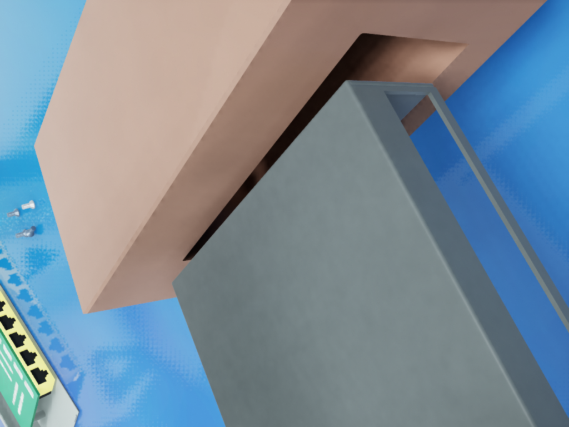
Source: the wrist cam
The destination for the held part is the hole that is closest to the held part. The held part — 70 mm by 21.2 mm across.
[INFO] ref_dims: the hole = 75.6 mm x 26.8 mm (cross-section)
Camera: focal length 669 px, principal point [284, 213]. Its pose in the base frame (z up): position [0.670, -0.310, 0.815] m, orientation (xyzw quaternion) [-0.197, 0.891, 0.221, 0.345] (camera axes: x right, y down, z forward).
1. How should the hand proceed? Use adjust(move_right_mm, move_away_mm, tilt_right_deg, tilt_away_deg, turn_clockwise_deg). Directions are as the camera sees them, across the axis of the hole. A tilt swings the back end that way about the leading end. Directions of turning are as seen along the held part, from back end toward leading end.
adjust(6.5, 4.3, -1, -1, -1)
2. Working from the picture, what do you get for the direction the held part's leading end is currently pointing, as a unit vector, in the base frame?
[0.88, -0.44, -0.18]
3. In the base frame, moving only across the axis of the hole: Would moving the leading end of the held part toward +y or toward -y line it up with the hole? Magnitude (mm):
0.5 mm -y
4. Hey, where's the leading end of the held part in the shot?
[284, 195]
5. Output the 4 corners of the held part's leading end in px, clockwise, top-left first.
[345, 78], [432, 82], [246, 268], [170, 282]
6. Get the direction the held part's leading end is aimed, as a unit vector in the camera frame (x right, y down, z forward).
[-0.39, -0.85, 0.35]
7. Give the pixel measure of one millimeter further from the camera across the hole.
2.0
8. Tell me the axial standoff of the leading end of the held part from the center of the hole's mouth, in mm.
5.6
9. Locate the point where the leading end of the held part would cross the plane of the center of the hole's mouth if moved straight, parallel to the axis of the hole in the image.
[273, 172]
